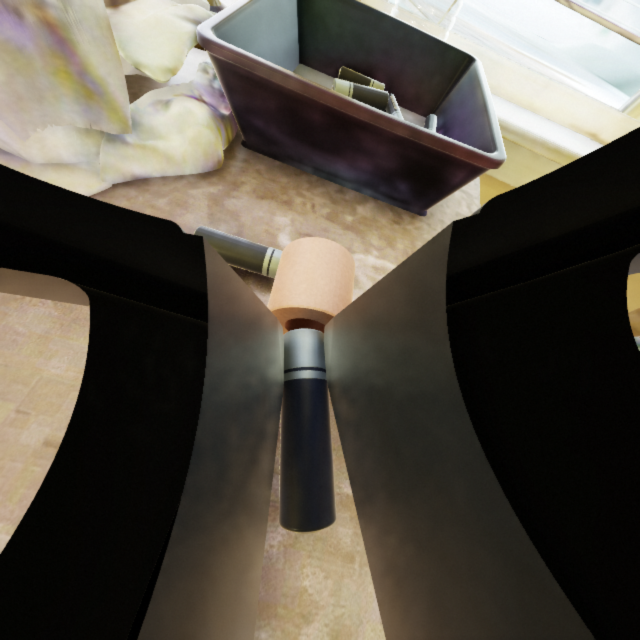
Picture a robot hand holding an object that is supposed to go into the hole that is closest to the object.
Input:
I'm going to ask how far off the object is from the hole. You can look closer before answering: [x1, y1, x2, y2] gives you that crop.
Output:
[170, 280, 460, 570]
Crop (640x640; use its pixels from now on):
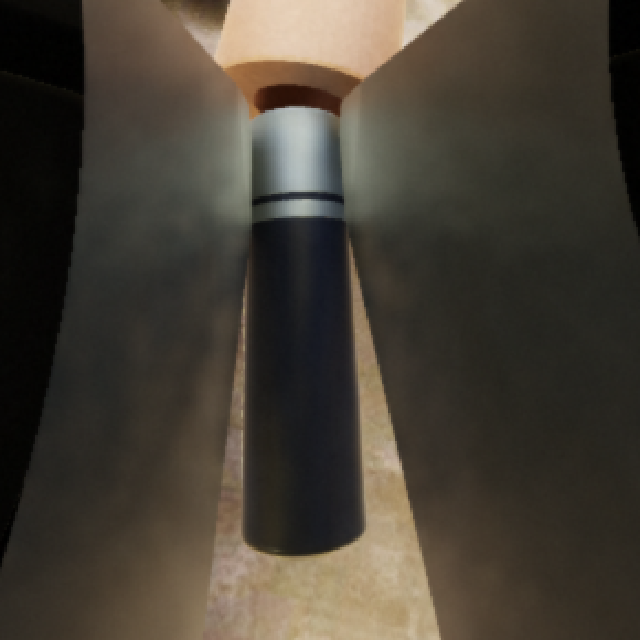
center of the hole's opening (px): [301, 108]
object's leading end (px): [295, 117]
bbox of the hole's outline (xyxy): [252, 84, 350, 128]
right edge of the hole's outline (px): [350, 116]
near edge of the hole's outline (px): [305, 86]
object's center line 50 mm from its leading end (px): [304, 539]
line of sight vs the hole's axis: 65.7°
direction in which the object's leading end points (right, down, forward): [-0.05, -0.90, 0.43]
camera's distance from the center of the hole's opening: 8.1 cm
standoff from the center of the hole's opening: 2.4 mm
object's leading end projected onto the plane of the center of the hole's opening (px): [298, 103]
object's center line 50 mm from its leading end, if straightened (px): [219, 540]
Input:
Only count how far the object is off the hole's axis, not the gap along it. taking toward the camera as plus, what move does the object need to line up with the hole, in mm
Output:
-1.6 mm
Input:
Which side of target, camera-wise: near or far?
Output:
Near.
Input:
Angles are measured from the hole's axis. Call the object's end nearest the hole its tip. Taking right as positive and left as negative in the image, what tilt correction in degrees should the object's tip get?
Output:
10.6°
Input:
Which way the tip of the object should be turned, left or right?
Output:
It should be turned to the right.
